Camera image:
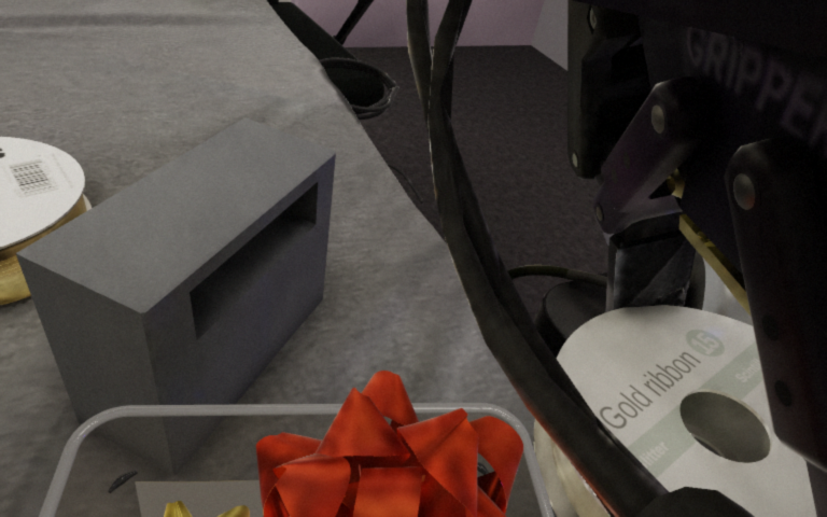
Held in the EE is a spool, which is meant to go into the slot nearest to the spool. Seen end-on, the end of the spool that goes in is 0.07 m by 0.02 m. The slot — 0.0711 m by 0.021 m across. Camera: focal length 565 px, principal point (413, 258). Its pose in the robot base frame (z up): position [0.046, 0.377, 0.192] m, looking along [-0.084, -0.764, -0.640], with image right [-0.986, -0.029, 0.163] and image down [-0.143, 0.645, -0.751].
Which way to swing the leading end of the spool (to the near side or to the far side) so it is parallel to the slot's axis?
far side
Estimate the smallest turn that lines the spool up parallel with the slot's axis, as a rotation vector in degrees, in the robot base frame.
[-2, -5, -11]
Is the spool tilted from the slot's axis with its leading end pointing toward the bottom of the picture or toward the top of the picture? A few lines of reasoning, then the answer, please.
Leading end at (541, 409)
50 mm back along its center line: (744, 454)
If it were straight, that would be at (740, 497)
The difference has a component of 40.6 px toward the top of the picture
At about 4.15 px/mm, that's 40.6 / 4.15 = 9.8 mm
Its rear end leans asin(9.8 / 50) = 11° that way, so its leading end points toward the bottom of the picture
So: down
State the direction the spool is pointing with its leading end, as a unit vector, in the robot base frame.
[0.98, -0.18, -0.09]
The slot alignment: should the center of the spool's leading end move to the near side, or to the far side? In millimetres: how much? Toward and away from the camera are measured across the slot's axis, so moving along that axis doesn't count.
25.1 mm to the far side
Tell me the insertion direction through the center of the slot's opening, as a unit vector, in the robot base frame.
[0.93, -0.36, 0.00]
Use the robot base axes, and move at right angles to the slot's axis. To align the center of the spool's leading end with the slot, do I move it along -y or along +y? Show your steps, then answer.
Move toward the bottom of the picture ≈ -9.7 mm, along [0.27, 0.69, -0.67]
Move to the far side ≈ 25.1 mm, along [-0.24, -0.63, -0.74]
y: -9.7 × 0.69 + 25.1 × -0.63 = -22.5 mm
So: -y
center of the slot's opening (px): (263, 252)
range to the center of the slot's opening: 19.7 cm
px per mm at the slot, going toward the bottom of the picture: 3.0
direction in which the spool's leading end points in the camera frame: [-0.97, -0.19, 0.11]
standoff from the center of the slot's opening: 100.0 mm
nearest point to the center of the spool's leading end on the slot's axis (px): (546, 373)
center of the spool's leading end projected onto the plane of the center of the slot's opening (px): (215, 266)
